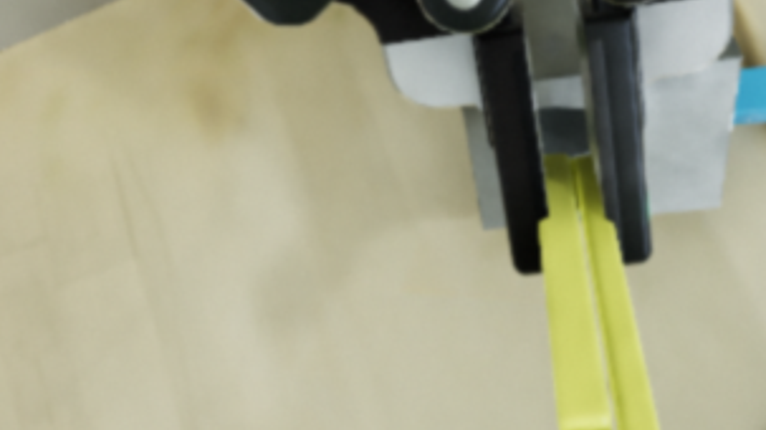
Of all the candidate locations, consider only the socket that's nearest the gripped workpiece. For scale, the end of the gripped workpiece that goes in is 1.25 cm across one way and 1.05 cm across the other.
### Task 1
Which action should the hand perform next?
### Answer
Swing the gripped workpiece's tail end 8.5 deg away from the viewer, pivoting on its leading end. Move the gripped workpiece 7.0 mm away from the viewer. Then guide it straight in.

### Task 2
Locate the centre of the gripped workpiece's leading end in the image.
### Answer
(567, 177)

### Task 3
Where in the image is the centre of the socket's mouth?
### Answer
(558, 134)

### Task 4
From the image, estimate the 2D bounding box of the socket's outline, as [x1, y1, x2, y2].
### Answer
[526, 106, 589, 162]

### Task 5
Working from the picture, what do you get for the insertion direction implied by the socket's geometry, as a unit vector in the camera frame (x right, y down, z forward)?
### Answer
[-0.01, -0.69, 0.72]

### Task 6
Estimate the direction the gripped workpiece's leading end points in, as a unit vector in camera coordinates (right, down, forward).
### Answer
[0.01, -0.58, 0.81]

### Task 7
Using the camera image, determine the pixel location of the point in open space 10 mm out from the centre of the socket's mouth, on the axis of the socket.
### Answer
(564, 170)

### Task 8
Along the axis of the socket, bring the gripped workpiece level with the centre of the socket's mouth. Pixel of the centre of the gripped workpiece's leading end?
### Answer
(556, 105)

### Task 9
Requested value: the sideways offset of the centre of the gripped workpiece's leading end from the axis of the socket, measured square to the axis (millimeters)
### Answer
7.0 mm
